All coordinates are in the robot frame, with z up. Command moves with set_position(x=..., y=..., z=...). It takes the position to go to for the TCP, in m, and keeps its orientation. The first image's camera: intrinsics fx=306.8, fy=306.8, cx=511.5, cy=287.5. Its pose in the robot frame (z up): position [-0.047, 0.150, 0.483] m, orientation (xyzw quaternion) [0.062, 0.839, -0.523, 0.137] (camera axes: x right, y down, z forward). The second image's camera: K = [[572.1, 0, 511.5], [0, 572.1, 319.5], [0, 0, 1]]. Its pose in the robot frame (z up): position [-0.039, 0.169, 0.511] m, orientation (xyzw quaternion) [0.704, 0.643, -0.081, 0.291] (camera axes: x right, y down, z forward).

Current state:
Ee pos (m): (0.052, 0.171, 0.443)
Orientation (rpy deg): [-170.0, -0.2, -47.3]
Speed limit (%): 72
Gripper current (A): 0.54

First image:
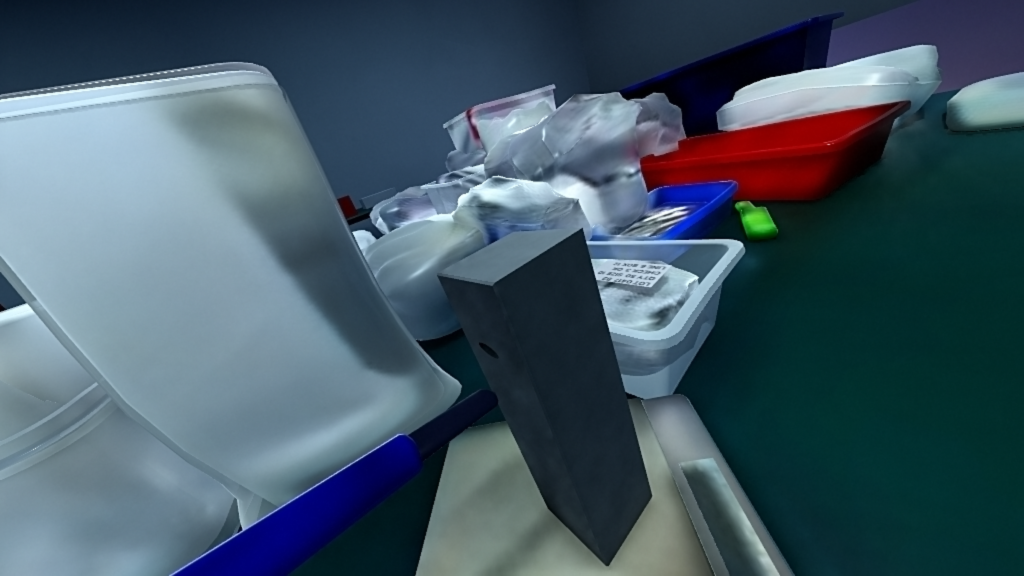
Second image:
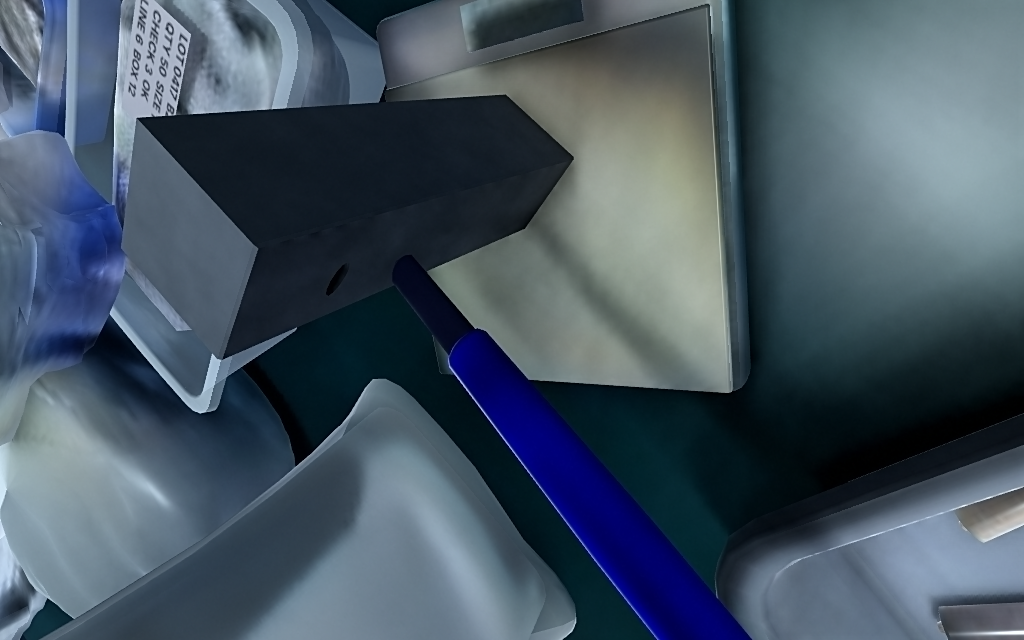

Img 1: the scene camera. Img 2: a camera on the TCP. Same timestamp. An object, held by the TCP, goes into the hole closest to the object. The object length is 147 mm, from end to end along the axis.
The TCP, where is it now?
(0.052, 0.171, 0.443)
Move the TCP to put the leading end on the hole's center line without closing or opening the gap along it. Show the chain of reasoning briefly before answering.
Now at (0.052, 0.171, 0.443)
Move by (0.007, -0.008, 0.003)
x: 0.052 + 0.007 = 0.059
y: 0.171 - 0.008 = 0.163
z: 0.443 + 0.003 = 0.446
Answer: set_position(x=0.059, y=0.163, z=0.446)
